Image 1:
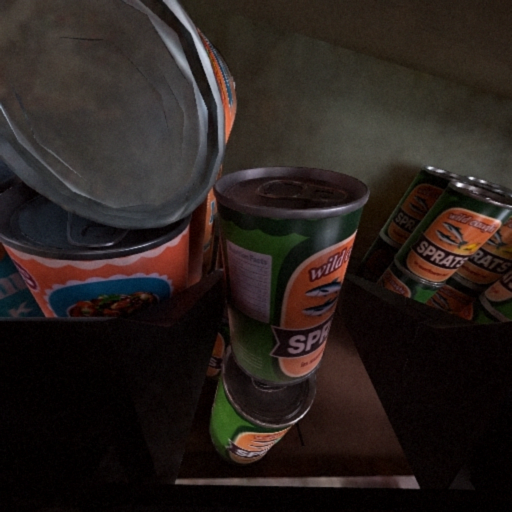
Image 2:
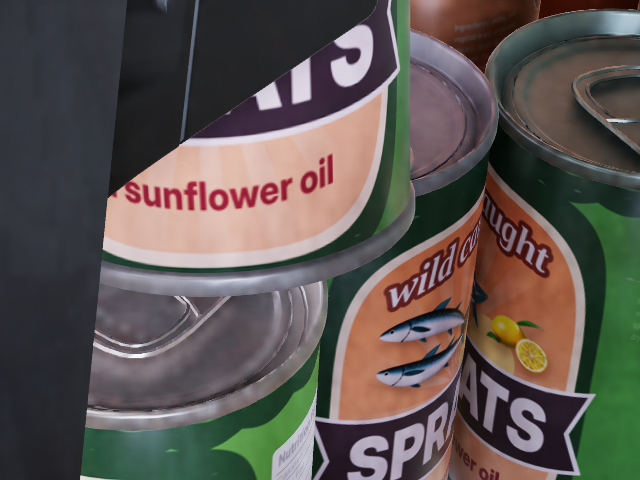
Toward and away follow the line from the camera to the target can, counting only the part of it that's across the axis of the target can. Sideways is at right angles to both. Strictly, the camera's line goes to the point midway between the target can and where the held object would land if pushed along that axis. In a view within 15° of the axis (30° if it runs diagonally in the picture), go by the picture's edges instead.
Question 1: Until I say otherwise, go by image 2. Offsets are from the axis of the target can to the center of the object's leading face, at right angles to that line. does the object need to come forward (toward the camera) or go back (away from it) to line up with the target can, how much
forward, 5.3 mm
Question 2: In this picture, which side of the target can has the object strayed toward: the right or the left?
It has strayed toward the right.
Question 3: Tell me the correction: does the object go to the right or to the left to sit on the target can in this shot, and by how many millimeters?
To the left, 11.9 millimeters
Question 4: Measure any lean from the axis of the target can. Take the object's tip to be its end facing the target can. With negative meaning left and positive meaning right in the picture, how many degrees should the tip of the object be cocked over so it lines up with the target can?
-3°
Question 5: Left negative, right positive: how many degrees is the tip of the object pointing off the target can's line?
3°
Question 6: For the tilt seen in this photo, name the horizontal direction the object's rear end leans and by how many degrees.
Left, 3°
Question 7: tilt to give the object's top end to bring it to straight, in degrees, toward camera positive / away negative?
+12°
